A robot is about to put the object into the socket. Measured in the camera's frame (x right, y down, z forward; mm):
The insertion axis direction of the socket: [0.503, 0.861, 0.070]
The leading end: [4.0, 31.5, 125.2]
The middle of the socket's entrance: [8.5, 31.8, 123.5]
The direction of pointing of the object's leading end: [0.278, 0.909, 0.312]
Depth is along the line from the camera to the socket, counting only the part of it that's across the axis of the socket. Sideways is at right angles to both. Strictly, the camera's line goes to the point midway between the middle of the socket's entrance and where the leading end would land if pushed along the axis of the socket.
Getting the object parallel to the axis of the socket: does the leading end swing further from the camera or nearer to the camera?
Nearer
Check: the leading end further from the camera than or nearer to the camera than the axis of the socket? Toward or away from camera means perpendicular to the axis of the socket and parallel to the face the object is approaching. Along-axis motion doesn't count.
Further
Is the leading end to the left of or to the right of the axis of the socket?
Left
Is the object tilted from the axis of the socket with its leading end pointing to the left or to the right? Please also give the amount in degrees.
11 degrees left
